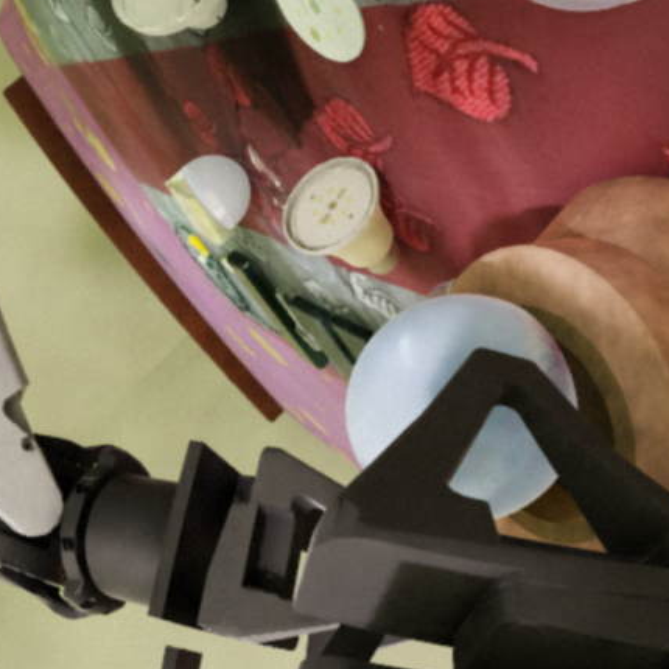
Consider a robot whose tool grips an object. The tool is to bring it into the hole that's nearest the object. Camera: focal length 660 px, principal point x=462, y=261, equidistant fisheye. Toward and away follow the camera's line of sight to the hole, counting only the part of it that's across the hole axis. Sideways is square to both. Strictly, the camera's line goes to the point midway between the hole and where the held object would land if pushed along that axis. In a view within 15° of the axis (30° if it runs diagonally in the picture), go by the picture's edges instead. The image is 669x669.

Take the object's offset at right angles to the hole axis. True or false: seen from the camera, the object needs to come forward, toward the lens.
False

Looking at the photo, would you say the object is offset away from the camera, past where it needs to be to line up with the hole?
No

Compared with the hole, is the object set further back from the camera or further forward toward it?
Further forward

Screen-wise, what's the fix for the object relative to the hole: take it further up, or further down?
Take it further down on the screen.

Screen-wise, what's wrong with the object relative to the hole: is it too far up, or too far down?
It's too far up on the screen.

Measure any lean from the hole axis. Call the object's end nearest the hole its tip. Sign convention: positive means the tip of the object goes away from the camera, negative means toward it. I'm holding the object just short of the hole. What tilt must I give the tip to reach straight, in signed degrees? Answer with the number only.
-6

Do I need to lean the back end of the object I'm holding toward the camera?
No.

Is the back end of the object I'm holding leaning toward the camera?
Yes.
